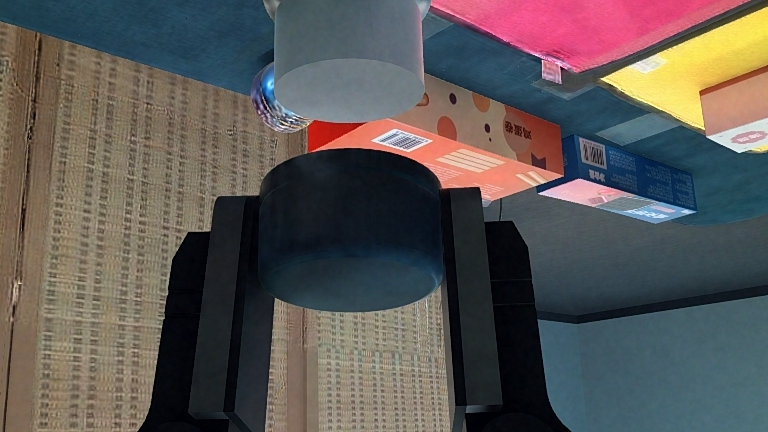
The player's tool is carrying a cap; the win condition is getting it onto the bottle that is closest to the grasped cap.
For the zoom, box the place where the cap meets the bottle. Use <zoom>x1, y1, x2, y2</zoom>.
<zoom>100, 0, 530, 430</zoom>
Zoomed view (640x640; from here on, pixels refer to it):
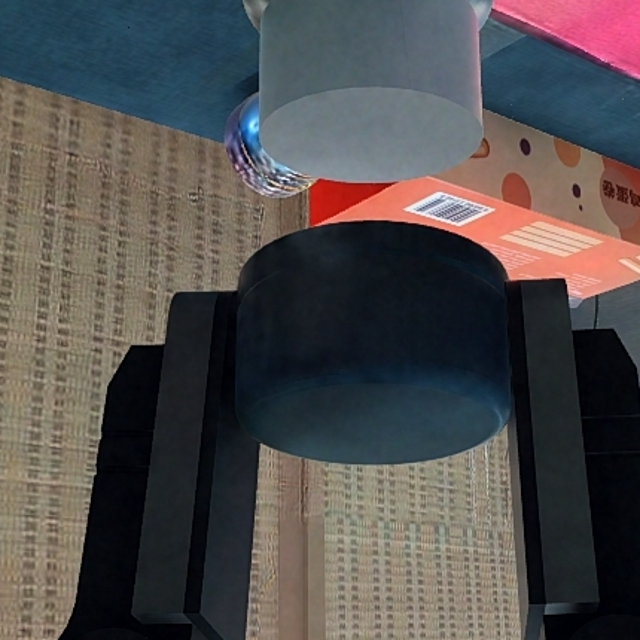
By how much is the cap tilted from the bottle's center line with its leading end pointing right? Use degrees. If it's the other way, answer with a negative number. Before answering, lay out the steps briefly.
Leading end at (374, 285)
10 mm back along its center line: (374, 364)
If it were straight, that would be at (375, 368)
The difference has a component of 1.4 px left
At about 8.74 px/mm, that's 1.4 / 8.74 = 0.2 mm
Its tail end leans asin(0.2 / 10) = 1° that way, so its leading end points right
So: 1
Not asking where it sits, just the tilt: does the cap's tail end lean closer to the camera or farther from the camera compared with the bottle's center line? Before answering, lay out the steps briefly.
If it were straight, the cap would be seen about 72° from end-on
It's seen about 63° from end-on
Its tail end leans 72 - 63 = 9° closer to the camera, so its leading end points farther from the camera
So: Closer
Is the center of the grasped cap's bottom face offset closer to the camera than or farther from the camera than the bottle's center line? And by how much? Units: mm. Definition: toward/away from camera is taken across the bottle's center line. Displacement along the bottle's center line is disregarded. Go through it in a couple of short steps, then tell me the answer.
Leading end at (374, 285), bottle at (371, 140)
Gap along the axis ≈ 17.8 mm
Pushed straight on, it lands at (372, 147)
Its miss has a component of 6.4 px farther from the camera
Scale that way ≈ 3.58 px/mm
Offset = 6.4 / 3.58 = 1.8 mm
So: 1.8 mm farther
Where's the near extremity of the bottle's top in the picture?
(370, 86)
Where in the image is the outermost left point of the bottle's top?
(258, 141)
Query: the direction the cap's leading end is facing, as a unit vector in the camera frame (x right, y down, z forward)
[-0.02, -0.91, 0.42]
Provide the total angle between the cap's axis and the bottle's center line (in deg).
9
